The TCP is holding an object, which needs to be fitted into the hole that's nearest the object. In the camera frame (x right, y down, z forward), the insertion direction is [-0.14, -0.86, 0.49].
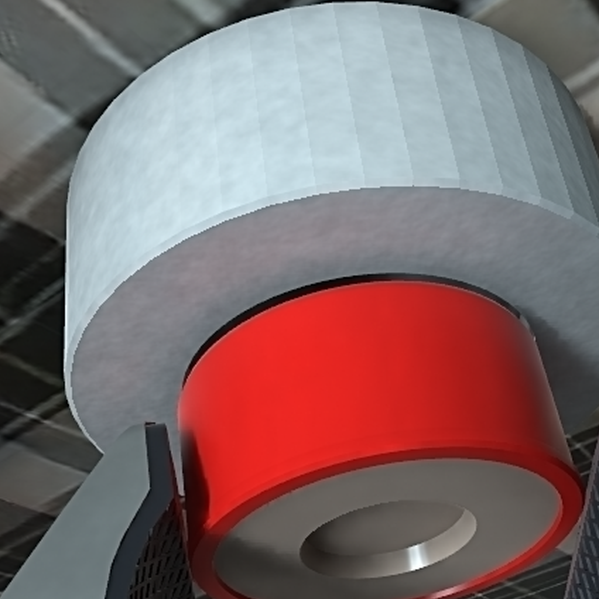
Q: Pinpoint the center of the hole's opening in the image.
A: (361, 388)
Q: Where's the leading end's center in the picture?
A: (359, 392)
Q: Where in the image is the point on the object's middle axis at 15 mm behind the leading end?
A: (377, 483)
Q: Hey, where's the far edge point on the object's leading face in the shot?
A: (372, 474)
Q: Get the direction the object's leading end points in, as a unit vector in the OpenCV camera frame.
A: [-0.17, -0.86, 0.49]
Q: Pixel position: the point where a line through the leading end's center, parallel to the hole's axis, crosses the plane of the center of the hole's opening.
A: (356, 374)
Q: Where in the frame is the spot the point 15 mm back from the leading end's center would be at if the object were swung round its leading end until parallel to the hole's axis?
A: (374, 484)
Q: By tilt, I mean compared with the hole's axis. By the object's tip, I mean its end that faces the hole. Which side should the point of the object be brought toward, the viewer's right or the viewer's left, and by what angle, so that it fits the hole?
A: The viewer's right, 2°
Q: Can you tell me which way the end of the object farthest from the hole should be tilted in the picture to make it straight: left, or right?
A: Left
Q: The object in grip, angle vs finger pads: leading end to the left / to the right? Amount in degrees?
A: 11° left
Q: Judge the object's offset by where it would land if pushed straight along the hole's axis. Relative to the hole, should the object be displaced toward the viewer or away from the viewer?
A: Away from the viewer
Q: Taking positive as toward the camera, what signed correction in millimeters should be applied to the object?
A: -3.9 mm
